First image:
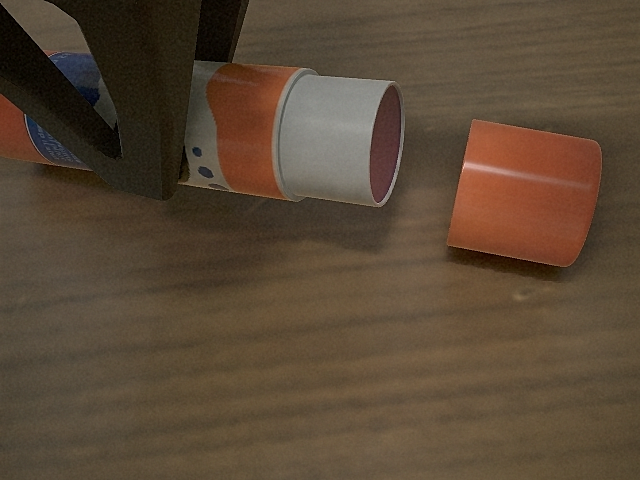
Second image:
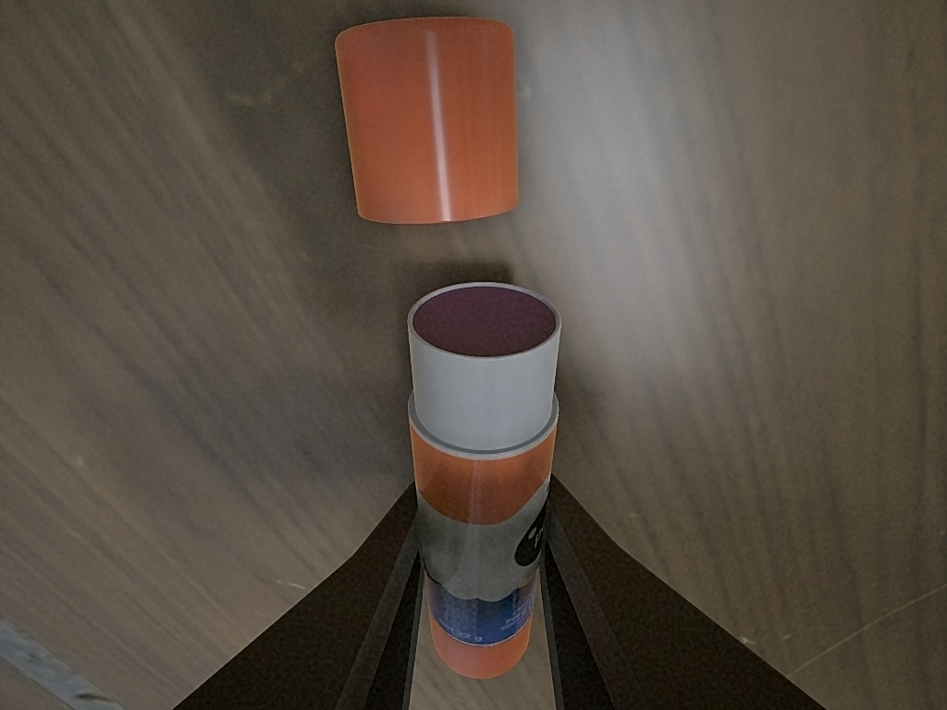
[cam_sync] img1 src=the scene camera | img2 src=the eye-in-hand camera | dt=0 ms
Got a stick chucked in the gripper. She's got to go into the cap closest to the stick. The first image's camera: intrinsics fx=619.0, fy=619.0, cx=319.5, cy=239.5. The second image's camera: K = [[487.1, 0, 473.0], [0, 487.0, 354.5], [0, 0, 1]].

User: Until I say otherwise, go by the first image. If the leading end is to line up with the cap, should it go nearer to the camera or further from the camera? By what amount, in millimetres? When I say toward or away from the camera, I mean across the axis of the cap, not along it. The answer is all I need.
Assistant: 15 mm further

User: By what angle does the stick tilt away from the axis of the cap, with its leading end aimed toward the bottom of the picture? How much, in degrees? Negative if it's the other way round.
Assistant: -3

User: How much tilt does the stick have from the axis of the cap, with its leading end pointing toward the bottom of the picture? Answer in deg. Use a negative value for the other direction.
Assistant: -3

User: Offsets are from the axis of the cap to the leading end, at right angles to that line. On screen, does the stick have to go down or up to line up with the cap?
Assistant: Down

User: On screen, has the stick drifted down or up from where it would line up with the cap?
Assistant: Up

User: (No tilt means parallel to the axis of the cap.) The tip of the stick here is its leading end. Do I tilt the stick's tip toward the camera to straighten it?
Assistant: No.

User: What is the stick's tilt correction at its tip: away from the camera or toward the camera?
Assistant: The tip needs 8° away from the camera.

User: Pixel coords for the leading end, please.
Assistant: [388, 145]

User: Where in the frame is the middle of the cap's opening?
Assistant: [459, 182]

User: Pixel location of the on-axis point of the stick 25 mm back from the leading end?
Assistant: [272, 132]

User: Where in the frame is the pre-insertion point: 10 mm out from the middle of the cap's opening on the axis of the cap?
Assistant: [413, 174]

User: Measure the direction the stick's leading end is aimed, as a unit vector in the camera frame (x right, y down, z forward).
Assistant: [0.93, 0.16, -0.34]

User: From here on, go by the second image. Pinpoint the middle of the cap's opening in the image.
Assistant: [438, 207]

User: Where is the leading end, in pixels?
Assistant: [484, 315]

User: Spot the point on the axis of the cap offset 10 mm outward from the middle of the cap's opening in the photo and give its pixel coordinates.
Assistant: [443, 263]

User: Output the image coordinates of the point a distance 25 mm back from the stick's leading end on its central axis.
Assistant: [482, 431]

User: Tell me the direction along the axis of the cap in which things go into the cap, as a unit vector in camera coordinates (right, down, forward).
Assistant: [-0.05, -0.89, -0.45]

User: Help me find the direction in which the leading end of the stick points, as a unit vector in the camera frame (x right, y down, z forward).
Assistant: [0.00, -0.82, -0.57]

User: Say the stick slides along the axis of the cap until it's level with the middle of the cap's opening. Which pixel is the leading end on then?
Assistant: [479, 222]

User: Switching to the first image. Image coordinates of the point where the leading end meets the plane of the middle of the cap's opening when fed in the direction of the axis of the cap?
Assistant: [463, 158]
